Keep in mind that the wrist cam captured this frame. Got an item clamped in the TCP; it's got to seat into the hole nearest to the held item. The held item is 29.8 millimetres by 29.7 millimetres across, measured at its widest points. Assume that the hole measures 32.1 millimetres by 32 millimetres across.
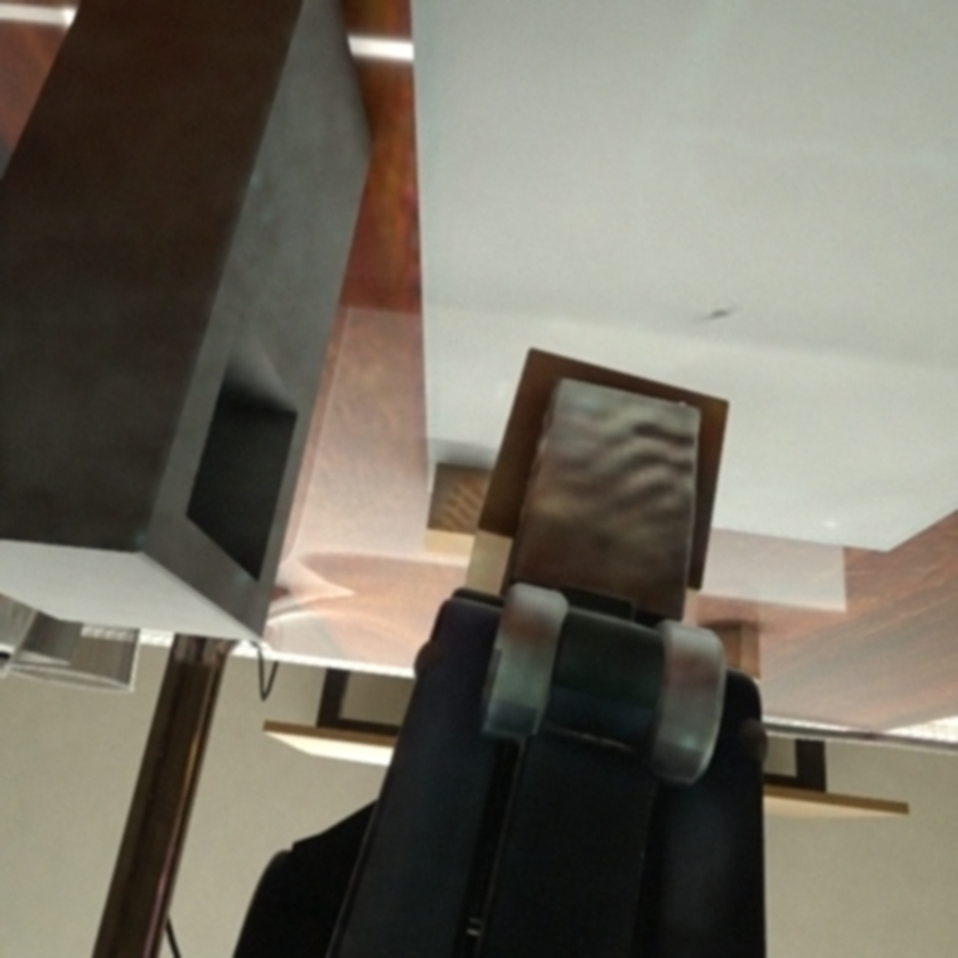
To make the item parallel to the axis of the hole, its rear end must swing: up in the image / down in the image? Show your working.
Leading end at (493, 478)
10 mm back along its center line: (556, 495)
If it were straight, that would be at (559, 484)
The difference has a component of 11.8 px down in the image
At about 6.57 px/mm, that's 11.8 / 6.57 = 1.8 mm
Its rear end leans asin(1.8 / 10) = 10° that way, so its leading end points up in the image
Answer: Up

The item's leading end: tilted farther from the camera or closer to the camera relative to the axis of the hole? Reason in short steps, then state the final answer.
If it were straight, the item would be seen about 85° from end-on
It's seen about 89° from end-on
Its rear end leans 89 - 85 = 4° farther from the camera, so its leading end points closer to the camera
Answer: Closer

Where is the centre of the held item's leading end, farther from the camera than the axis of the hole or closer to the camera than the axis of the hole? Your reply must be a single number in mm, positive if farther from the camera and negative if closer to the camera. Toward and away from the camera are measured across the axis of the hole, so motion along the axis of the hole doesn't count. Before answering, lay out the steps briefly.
Leading end at (493, 478), hole at (250, 455)
Gap along the axis ≈ 37.9 mm
Pushed straight in, it lands at (254, 456)
Its miss has a component of 4.0 px farther from the camera
Scale that way ≈ 2.39 px/mm
Offset = 4.0 / 2.39 = 1.7 mm
Answer: 1.7

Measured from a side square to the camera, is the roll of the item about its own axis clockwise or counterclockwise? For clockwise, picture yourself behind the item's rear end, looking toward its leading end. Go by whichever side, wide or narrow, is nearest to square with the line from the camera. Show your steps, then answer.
Across its leading end, its midline runs from (468, 566) to (516, 398)
Square to the camera, that would run from (467, 571) to (519, 384)
So it's rolled about 26° clockwise
Answer: Clockwise

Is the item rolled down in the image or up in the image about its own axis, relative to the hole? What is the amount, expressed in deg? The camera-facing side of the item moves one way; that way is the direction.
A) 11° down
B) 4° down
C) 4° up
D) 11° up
C

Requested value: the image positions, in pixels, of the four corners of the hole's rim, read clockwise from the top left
(241, 309), (298, 412), (258, 583), (184, 515)
